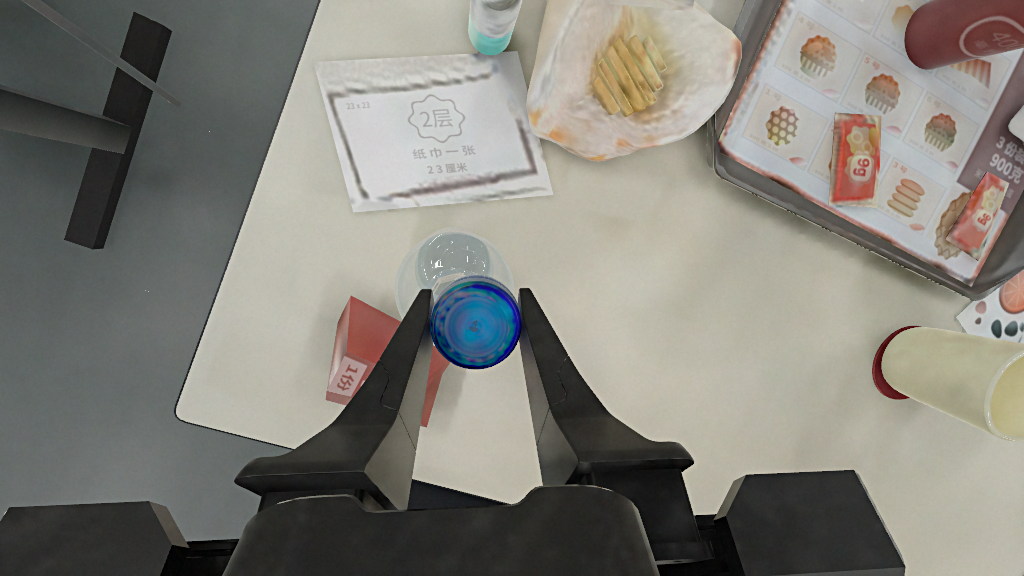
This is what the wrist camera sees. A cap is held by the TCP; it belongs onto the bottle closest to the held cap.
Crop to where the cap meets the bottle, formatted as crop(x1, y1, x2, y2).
crop(380, 230, 540, 390)
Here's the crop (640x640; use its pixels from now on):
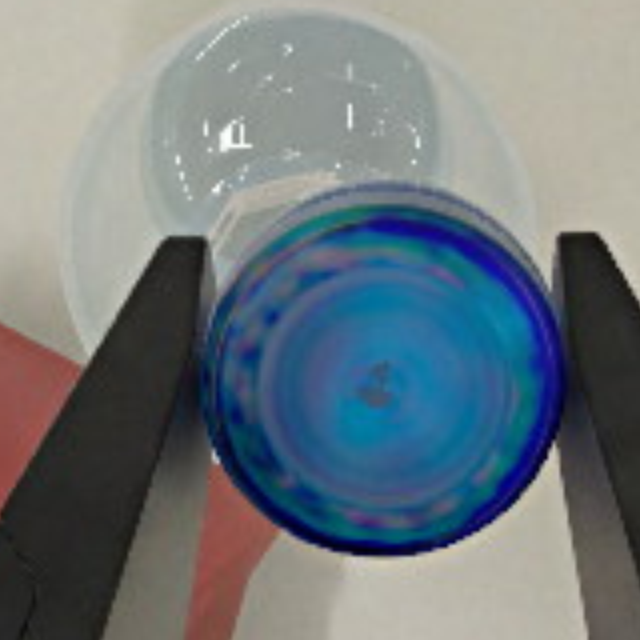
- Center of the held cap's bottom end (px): (385, 346)
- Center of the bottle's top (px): (306, 298)
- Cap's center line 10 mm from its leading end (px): (385, 373)
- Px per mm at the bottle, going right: 8.6
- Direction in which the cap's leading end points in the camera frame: [-0.08, -0.17, 0.98]

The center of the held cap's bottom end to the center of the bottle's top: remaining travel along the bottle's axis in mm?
Can't tell exactly when looking along the axis: roughly 30 to 50 mm. A look from the side would help.
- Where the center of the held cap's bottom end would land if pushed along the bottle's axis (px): (367, 271)
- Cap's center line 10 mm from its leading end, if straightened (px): (392, 372)

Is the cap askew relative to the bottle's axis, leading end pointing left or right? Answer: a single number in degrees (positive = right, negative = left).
4

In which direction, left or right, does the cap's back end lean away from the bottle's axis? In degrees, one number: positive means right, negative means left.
-4

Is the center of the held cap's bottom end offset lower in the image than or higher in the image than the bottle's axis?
Higher

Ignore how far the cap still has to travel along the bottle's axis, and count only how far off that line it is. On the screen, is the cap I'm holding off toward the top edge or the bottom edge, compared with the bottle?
top
